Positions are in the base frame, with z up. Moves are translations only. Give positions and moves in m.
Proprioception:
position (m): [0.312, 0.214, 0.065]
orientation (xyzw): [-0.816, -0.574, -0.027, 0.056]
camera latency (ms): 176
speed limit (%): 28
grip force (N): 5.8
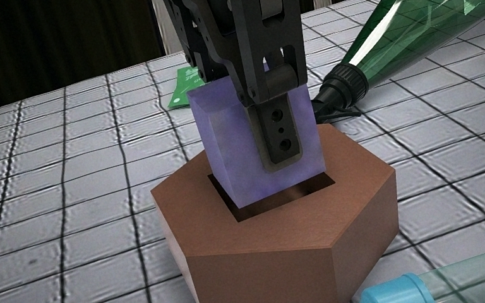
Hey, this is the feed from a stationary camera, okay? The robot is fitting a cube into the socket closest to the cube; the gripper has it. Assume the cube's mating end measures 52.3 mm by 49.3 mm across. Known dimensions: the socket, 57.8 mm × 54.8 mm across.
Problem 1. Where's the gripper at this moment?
[0.312, 0.214, 0.065]
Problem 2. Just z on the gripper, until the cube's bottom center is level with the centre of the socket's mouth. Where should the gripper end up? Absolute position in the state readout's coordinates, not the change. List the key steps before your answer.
Now at [0.312, 0.214, 0.065]
Move by [0.000, 0.000, -0.004]
x: 0.312 + 0.000 = 0.312
y: 0.214 + 0.000 = 0.214
z: 0.065 - 0.004 = 0.061
Final answer: [0.312, 0.214, 0.061]
